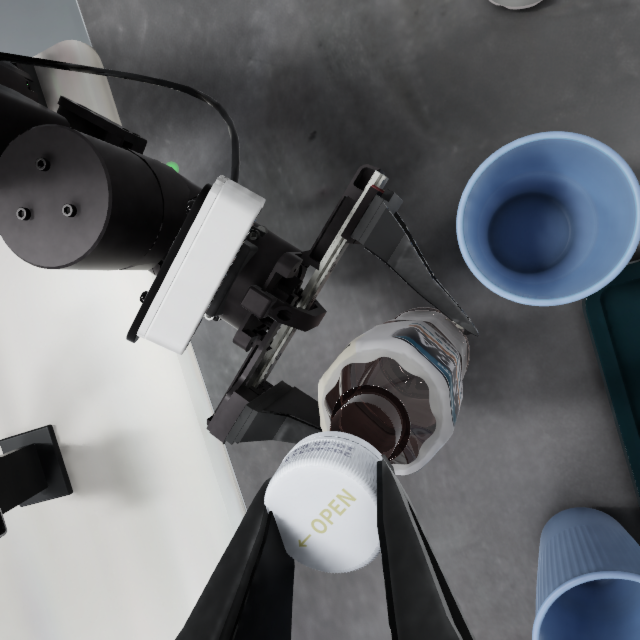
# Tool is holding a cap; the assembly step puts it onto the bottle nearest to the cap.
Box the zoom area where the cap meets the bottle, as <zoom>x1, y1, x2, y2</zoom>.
<zoom>210, 320, 470, 580</zoom>
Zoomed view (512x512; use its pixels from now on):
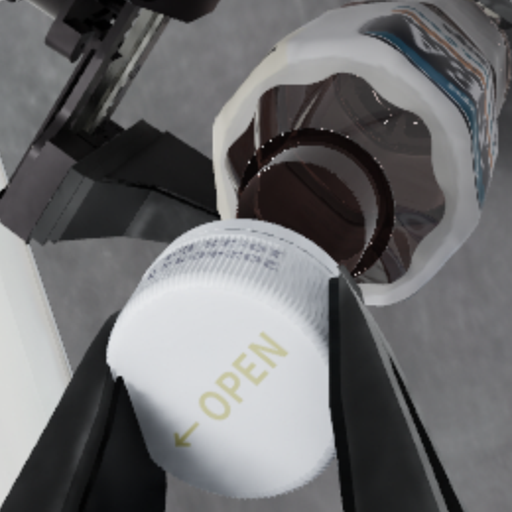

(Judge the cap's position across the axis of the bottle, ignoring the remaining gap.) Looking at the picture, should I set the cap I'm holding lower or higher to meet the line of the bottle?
lower

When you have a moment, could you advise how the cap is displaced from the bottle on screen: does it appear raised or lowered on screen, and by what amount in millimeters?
Raised, 4.6 mm

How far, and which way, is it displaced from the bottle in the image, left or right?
6.3 mm right

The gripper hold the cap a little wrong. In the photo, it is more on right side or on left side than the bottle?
Right side

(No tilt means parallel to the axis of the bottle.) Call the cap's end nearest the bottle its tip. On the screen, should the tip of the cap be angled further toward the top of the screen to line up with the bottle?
No

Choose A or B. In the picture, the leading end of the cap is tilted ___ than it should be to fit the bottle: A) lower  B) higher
B

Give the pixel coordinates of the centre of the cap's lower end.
(253, 324)

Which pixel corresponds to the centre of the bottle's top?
(299, 227)

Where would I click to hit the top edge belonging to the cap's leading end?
(249, 218)

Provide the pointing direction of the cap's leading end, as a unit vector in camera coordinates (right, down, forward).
[0.27, -0.24, 0.93]

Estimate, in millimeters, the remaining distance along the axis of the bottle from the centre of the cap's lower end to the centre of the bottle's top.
55.4 mm

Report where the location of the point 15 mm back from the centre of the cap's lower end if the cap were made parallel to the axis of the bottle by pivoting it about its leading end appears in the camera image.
(219, 373)

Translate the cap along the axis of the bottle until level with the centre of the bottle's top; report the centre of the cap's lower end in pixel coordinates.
(333, 205)
